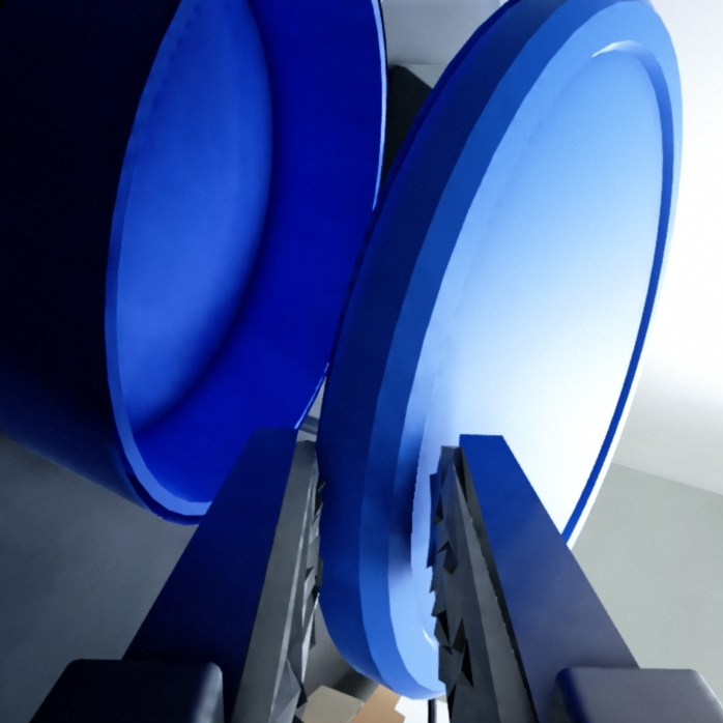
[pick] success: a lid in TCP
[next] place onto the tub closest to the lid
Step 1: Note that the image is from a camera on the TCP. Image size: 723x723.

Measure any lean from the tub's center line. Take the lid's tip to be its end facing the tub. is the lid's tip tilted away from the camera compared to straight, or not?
yes
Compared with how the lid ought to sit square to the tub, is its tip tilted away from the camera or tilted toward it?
Away from the camera
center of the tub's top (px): (287, 239)
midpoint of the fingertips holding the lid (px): (376, 506)
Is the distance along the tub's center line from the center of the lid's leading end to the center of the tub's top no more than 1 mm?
no
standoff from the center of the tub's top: 39.3 mm
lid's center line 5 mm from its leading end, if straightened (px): (549, 361)
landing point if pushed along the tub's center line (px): (275, 286)
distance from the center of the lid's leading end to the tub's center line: 7.7 mm
